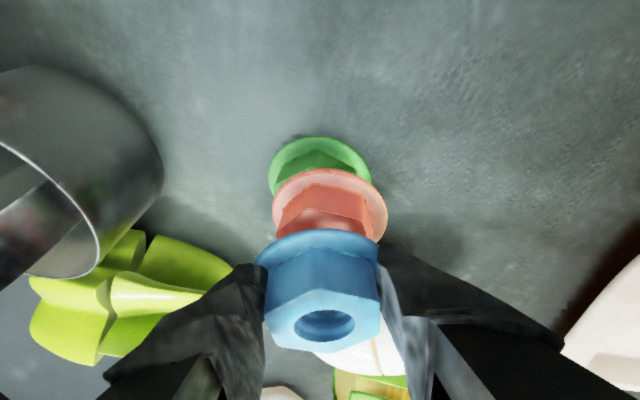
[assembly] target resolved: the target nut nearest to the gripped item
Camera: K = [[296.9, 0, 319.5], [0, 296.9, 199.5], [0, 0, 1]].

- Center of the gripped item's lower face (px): (321, 276)
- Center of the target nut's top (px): (323, 247)
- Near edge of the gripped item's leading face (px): (328, 225)
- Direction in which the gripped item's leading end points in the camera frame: [-0.05, -0.62, 0.78]
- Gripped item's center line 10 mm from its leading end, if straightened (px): (315, 312)
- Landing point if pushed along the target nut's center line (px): (324, 251)
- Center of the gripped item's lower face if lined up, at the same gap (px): (319, 272)
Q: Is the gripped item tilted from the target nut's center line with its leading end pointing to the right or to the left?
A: Left
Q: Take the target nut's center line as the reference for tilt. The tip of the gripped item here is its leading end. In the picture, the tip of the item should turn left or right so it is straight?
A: right
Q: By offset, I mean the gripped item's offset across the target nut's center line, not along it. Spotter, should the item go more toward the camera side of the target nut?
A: Yes
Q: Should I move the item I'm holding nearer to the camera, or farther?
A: I should move it nearer.
